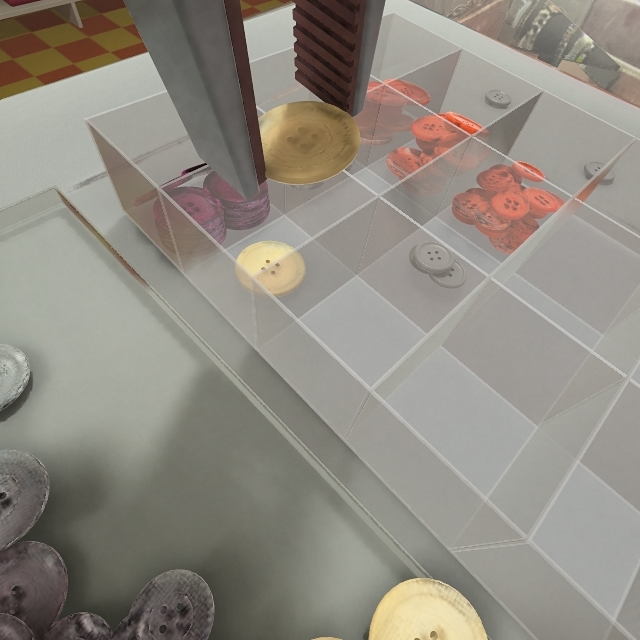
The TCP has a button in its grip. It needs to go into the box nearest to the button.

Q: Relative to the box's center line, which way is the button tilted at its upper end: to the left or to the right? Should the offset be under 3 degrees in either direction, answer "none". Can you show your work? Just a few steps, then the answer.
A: Lower end at (303, 146)
10 mm back along its center line: (299, 110)
If it were straight, that would be at (305, 109)
The difference has a component of 6.7 px to the left
At about 4.14 px/mm, that's 6.7 / 4.14 = 1.6 mm
Its upper end leans asin(1.6 / 10) = 9° that way, so its lower end points to the right
Answer: Left

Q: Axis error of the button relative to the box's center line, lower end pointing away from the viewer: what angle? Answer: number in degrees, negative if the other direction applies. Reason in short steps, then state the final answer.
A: If it were straight, the button would be seen about 56° from end-on
It's seen about 52° from end-on
Its upper end leans 56 - 52 = 4° toward the viewer, so its lower end points away from the viewer
Answer: 4

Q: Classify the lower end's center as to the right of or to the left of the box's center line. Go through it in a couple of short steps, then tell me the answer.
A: Lower end at (303, 146), box at (272, 192)
Gap along the axis ≈ 27.6 mm
Pushed straight in, it lands at (298, 223)
Its miss has a component of 26.8 px to the right
Scale that way ≈ 3.05 px/mm
Offset = 26.8 / 3.05 = 8.8 mm
Answer: Right

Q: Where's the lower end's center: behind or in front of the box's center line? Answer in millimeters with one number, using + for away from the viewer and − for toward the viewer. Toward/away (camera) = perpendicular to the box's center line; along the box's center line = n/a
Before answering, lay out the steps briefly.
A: Lower end at (303, 146), box at (272, 192)
Gap along the axis ≈ 27.6 mm
Pushed straight in, it lands at (298, 223)
Its miss has a component of 29.4 px toward the viewer
Scale that way ≈ 2.11 px/mm
Offset = 29.4 / 2.11 = 13.9 mm
Answer: -13.9
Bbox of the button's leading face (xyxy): [247, 110, 359, 186]
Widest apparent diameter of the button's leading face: 112 px
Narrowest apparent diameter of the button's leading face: 75 px
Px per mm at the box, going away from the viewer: 2.0
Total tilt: 10 degrees
